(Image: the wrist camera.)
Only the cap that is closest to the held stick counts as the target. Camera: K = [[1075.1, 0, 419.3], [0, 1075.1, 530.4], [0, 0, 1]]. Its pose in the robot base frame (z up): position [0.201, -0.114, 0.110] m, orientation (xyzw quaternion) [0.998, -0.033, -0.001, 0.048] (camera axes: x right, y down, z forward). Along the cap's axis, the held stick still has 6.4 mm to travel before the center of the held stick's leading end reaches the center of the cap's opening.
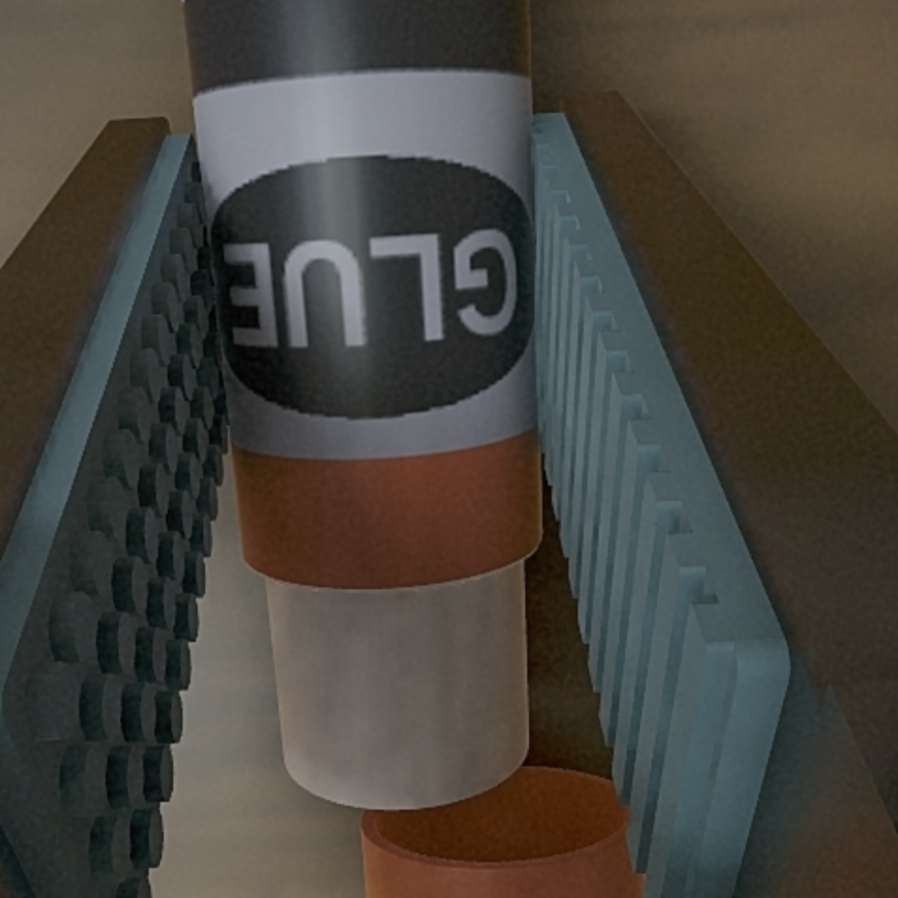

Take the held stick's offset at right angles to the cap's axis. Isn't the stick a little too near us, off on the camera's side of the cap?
No
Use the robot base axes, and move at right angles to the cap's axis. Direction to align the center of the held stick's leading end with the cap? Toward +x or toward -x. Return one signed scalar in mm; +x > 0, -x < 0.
8
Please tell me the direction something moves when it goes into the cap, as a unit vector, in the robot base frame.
[0.00, -1.00, 0.00]
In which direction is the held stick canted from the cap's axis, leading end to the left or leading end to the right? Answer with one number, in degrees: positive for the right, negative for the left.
-1
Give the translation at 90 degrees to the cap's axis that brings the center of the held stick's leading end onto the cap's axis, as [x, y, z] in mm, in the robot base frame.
[8.3, 0.0, 1.4]
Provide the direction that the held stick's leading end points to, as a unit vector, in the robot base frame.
[-0.01, -0.98, -0.20]
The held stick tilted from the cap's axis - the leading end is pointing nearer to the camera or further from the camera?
Further
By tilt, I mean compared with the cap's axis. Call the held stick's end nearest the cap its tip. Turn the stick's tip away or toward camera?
toward
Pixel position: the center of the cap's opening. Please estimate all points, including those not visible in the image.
(500, 810)
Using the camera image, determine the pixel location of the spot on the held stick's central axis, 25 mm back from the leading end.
(389, 486)
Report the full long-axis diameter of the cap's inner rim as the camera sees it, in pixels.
252
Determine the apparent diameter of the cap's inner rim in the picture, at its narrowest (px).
89
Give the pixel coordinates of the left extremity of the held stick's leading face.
(284, 751)
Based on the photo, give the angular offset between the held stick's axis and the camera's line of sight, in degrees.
62
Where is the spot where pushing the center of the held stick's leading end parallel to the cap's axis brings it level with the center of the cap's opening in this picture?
(411, 810)
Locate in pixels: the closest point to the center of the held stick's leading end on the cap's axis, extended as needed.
(496, 743)
